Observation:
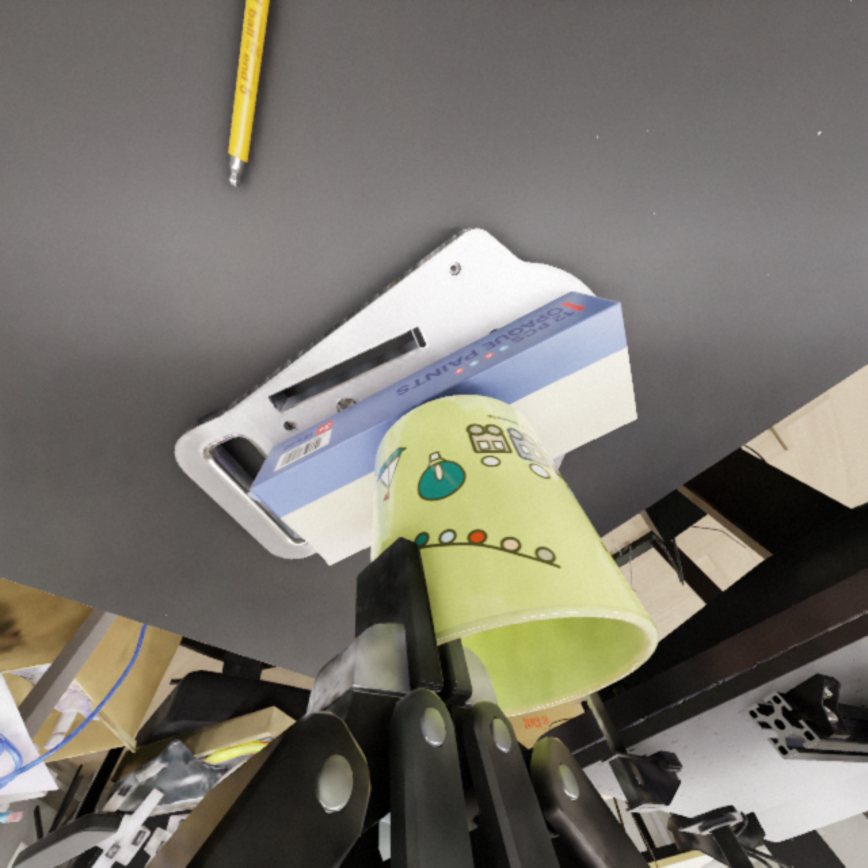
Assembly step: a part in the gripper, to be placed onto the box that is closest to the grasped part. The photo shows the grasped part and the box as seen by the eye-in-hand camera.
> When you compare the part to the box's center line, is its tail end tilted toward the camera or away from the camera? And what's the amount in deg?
away, 6.7°
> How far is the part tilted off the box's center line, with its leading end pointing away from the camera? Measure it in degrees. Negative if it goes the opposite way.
-6.7
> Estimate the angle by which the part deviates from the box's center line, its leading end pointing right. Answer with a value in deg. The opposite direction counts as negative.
4.8
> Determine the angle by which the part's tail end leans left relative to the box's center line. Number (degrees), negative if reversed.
4.8
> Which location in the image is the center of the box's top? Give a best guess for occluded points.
[452, 453]
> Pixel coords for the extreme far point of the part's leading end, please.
[475, 509]
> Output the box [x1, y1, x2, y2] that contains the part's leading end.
[375, 393, 534, 514]
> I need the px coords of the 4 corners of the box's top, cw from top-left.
[245, 491], [621, 298], [638, 419], [327, 567]
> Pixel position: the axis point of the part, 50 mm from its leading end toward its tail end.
[477, 545]
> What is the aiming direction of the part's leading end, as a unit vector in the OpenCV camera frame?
[-0.12, -0.61, 0.79]
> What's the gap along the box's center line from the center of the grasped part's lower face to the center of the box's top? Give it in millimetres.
9.1 mm
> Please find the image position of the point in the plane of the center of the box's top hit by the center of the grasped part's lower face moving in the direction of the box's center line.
[452, 453]
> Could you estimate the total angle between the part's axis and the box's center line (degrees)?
8.3°
